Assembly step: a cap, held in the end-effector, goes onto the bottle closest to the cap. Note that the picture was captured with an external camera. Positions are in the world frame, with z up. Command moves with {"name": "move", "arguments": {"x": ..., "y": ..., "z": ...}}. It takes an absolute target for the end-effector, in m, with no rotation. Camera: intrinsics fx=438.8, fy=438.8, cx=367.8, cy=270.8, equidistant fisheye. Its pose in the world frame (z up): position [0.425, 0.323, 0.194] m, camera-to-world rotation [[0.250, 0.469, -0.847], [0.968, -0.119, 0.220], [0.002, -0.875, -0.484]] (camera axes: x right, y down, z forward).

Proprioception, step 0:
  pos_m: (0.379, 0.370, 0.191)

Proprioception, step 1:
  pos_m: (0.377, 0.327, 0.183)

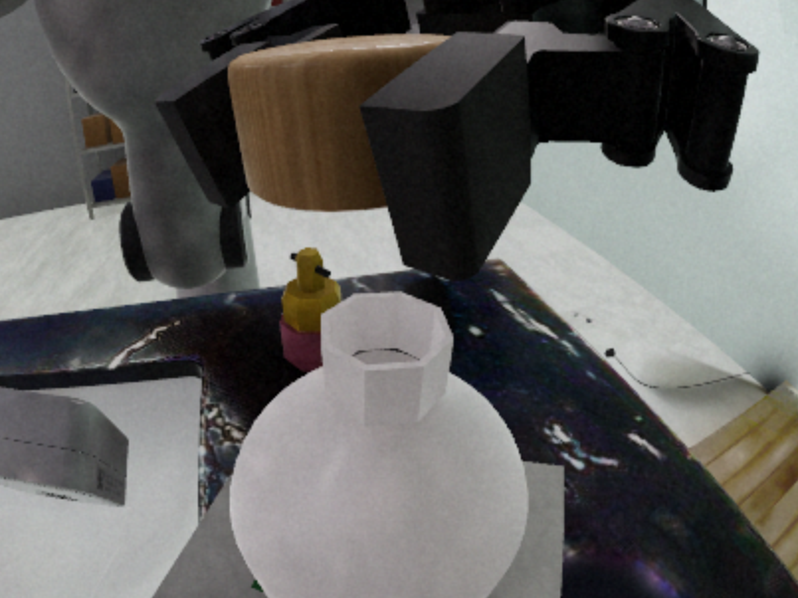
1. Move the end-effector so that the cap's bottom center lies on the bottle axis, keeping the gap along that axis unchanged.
{"name": "move", "arguments": {"x": 0.373, "y": 0.333, "z": 0.183}}

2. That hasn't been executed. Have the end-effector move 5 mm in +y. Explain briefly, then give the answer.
Now at (0.377, 0.327, 0.183)
Move by (0.000, 0.005, 0.000)
x: 0.377 + 0.000 = 0.377
y: 0.327 + 0.005 = 0.332
z: 0.183 + 0.000 = 0.183
Answer: {"name": "move", "arguments": {"x": 0.377, "y": 0.332, "z": 0.183}}
